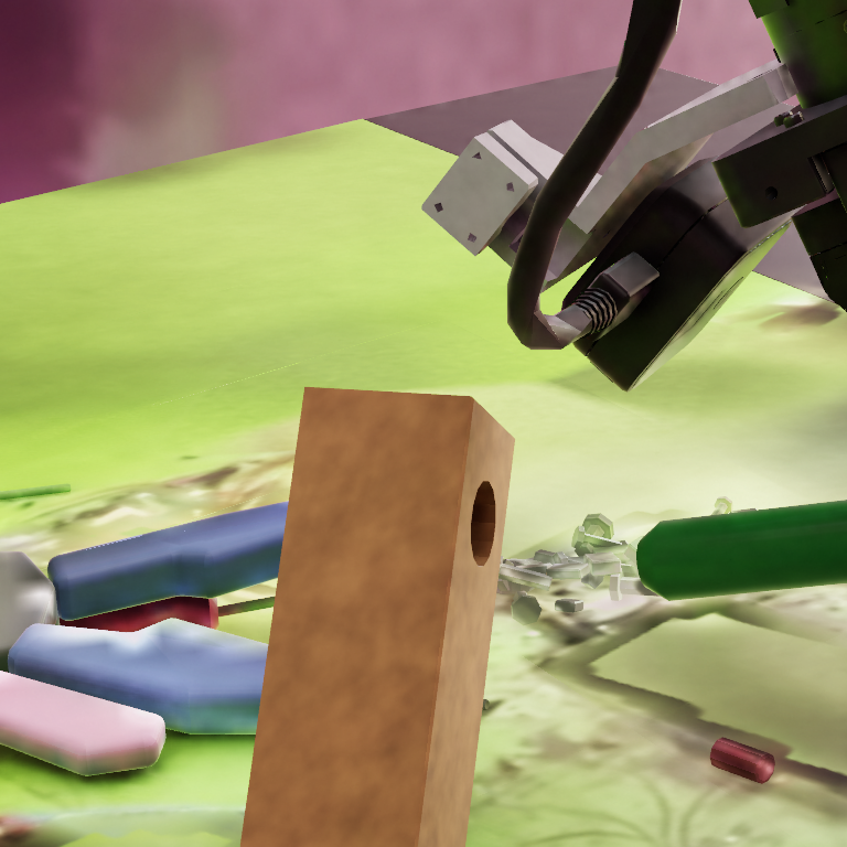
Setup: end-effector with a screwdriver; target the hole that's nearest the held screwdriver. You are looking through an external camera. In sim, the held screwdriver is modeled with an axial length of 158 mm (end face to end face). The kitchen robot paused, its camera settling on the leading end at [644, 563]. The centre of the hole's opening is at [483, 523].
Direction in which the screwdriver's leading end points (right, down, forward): [-0.89, 0.13, 0.43]
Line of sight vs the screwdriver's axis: 69 deg
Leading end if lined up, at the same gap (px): [640, 534]
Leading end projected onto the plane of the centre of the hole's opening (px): [489, 551]
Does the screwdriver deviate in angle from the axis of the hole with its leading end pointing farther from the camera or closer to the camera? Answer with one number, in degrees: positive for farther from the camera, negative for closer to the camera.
9
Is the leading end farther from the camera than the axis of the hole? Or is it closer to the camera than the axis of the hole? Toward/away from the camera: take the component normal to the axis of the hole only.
Farther
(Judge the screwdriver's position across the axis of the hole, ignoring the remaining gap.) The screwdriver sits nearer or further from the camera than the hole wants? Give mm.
Further, 5.8 mm.
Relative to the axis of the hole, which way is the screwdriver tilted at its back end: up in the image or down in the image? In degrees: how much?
Up, 10 deg
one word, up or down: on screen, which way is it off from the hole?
down
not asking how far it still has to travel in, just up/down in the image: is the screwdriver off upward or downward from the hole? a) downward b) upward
a
